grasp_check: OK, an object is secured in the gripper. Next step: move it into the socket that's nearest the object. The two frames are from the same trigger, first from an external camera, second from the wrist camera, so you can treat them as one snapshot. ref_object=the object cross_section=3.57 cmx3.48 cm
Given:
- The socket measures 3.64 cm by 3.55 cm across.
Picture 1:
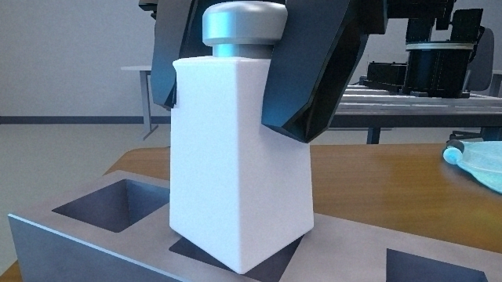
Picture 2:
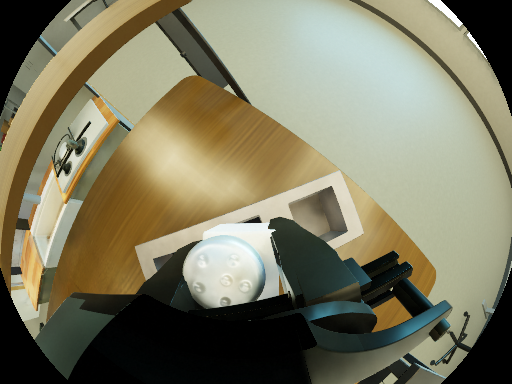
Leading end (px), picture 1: (242, 228)
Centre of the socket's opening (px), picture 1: (245, 234)
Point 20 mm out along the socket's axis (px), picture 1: (245, 179)
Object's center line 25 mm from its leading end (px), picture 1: (242, 158)
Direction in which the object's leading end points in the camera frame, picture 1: [-0.01, 0.97, 0.25]
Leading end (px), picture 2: (246, 249)
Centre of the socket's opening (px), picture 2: (242, 248)
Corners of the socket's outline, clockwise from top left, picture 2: (208, 232), (259, 214), (277, 263), (227, 280)
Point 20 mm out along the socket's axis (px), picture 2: (240, 253)
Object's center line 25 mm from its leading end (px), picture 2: (243, 256)
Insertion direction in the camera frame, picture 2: [0.01, 0.18, 0.98]
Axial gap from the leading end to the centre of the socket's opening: 1 mm
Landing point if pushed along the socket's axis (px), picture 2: (246, 249)
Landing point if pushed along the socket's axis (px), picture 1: (242, 231)

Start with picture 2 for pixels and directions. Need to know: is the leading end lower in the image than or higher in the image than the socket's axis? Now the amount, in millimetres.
Lower, 1 mm

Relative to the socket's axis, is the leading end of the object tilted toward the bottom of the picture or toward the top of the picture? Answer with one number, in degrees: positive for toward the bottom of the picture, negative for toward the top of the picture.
-1

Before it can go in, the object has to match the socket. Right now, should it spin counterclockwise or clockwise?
counterclockwise

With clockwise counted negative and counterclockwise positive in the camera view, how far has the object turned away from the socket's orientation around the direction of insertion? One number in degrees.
-19°

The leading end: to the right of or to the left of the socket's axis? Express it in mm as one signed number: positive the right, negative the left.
2

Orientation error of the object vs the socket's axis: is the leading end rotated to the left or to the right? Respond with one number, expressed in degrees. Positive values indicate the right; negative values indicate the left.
-1

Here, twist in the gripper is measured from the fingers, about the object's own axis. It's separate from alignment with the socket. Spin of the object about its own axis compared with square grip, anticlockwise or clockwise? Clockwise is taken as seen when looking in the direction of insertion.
Clockwise
